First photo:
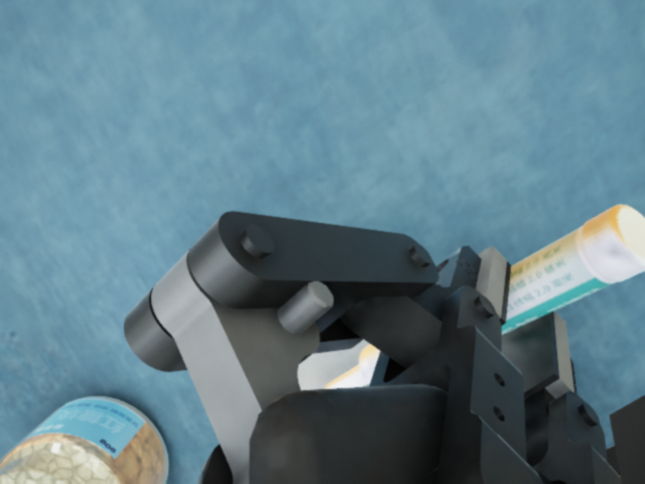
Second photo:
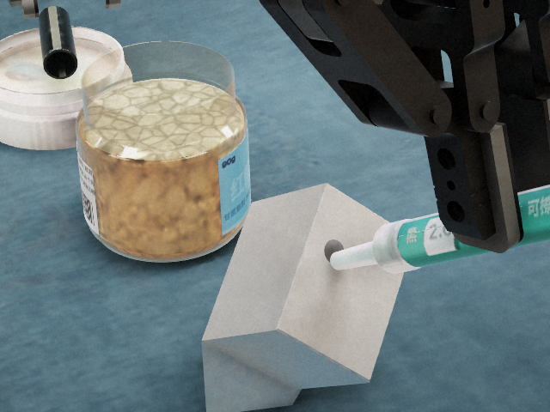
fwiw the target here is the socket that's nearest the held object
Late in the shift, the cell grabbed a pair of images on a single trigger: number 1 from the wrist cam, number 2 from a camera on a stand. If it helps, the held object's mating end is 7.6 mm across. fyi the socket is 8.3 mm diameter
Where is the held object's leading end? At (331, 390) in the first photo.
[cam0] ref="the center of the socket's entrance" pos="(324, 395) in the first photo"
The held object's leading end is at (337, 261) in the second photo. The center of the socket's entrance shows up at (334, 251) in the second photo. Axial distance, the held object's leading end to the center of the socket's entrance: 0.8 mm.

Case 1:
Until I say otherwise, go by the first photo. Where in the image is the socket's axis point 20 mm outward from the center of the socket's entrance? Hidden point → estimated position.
(354, 378)
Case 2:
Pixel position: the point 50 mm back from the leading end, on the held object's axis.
(414, 348)
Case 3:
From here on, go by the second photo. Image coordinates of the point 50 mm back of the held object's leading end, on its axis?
(431, 239)
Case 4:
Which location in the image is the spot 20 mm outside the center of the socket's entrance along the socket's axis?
(371, 244)
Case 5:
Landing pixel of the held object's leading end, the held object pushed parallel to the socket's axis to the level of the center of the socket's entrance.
(335, 261)
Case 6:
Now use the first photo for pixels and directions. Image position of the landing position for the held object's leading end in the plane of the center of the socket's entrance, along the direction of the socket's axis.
(330, 391)
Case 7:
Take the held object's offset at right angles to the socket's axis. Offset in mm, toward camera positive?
-3.2 mm
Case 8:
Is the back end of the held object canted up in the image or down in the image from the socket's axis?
Down
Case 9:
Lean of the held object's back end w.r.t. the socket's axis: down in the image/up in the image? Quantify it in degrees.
Down, 2°
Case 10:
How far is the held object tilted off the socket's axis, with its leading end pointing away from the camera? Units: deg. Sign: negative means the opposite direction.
1
